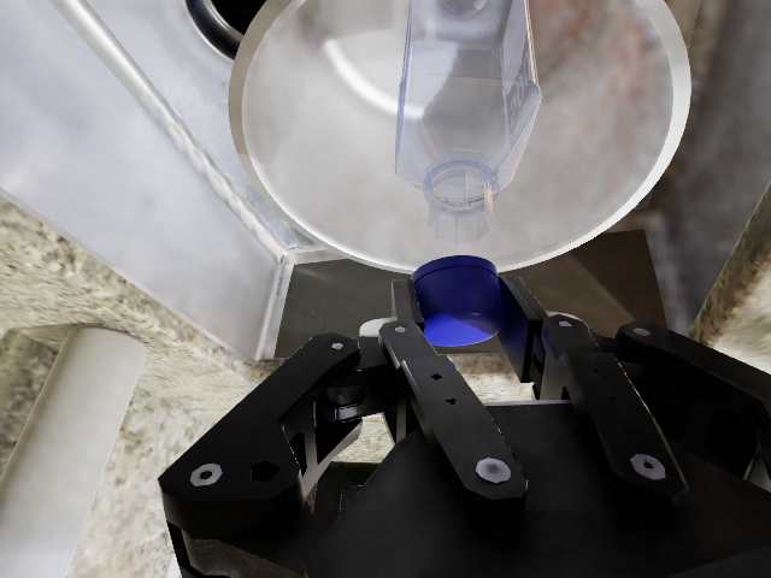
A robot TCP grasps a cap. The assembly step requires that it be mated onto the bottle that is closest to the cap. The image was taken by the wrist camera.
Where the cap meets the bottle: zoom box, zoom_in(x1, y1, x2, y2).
zoom_in(370, 140, 590, 360)
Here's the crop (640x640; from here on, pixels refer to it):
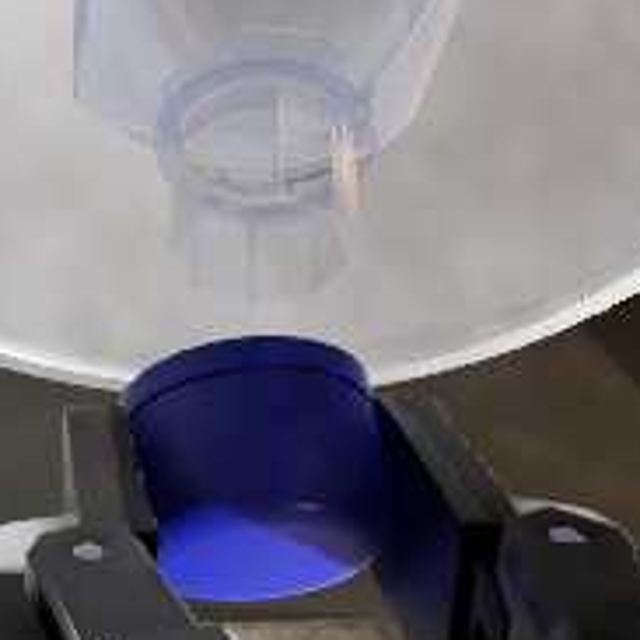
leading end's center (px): (242, 401)
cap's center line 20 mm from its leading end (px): (261, 547)
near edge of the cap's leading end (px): (242, 336)
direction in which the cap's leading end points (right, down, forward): [-0.05, -0.89, 0.46]
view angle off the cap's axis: 62 deg
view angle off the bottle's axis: 52 deg
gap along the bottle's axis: 2.60 cm
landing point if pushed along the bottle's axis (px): (244, 238)
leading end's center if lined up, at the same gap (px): (263, 416)
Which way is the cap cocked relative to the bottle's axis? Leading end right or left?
left
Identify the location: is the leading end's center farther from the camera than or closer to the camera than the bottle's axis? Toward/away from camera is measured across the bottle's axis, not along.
closer
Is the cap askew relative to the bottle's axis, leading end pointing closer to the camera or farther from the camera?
closer
